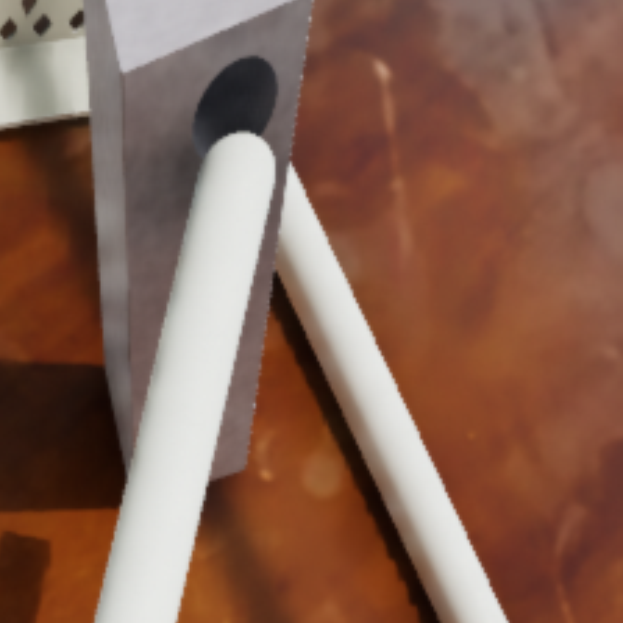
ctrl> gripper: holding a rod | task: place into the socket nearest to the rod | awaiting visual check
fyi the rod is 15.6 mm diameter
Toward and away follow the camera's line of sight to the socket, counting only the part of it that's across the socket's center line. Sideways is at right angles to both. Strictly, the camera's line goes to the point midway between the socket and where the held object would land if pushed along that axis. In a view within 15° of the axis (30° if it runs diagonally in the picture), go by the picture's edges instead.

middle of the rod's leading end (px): (236, 178)
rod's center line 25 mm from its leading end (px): (211, 285)
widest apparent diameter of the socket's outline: 118 px
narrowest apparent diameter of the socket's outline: 71 px
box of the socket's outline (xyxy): [192, 56, 277, 163]
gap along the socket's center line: 9.3 mm
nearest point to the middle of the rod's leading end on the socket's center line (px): (243, 151)
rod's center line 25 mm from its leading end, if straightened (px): (260, 283)
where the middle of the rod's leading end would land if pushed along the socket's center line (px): (227, 141)
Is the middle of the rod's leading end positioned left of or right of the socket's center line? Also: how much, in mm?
2.4 mm left
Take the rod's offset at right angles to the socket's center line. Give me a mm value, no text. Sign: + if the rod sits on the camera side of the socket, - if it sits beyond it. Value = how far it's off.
-3.9
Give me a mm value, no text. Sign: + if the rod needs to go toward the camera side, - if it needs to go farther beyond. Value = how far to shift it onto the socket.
3.9
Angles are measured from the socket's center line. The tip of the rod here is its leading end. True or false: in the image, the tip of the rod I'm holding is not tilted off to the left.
True
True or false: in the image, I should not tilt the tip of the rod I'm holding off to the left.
False
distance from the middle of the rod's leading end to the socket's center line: 4.6 mm
